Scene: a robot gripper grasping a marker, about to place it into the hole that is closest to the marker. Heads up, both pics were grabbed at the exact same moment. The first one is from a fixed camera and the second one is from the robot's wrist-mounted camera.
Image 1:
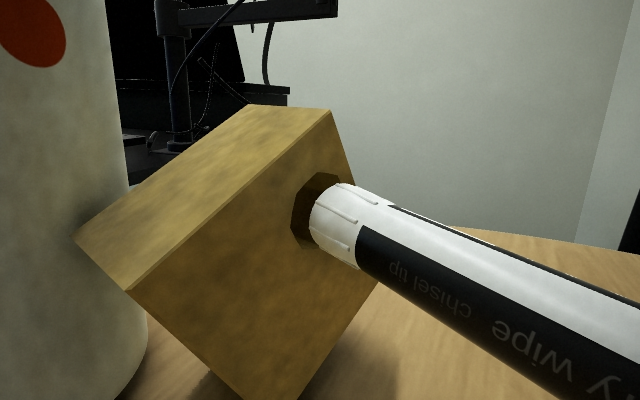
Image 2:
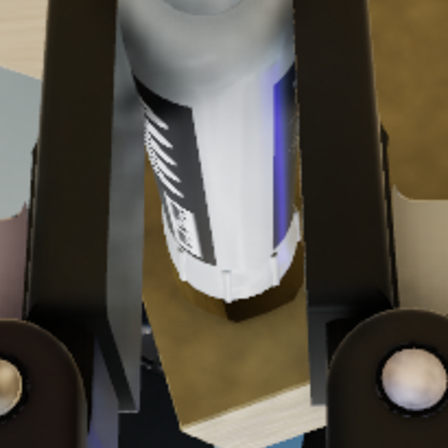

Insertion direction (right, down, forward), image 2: [0.27, 0.31, 0.91]
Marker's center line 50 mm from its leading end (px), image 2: [222, 127]
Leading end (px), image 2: [232, 235]
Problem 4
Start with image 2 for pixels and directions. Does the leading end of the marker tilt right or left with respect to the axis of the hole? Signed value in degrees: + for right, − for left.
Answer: -12
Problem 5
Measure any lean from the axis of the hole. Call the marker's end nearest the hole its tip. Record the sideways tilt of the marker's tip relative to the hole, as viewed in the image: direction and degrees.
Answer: Left, 12°
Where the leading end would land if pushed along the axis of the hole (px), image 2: [242, 246]
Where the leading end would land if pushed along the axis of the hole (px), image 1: [319, 210]
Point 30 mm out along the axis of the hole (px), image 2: [188, 189]
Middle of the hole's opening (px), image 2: [241, 243]
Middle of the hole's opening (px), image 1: [320, 211]
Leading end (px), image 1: [337, 215]
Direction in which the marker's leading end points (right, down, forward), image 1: [-0.58, -0.29, 0.77]
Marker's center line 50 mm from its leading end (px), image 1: [518, 311]
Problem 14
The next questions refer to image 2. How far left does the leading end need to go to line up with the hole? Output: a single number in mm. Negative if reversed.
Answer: +0.2
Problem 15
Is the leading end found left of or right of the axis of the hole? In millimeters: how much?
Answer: Right, 0.2 mm
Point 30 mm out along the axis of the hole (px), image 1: [414, 241]
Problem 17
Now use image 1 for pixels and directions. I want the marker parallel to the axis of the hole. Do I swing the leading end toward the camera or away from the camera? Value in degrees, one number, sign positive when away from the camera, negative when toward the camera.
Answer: -10
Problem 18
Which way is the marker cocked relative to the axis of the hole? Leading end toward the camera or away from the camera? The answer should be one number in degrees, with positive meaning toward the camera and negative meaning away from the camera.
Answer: -10
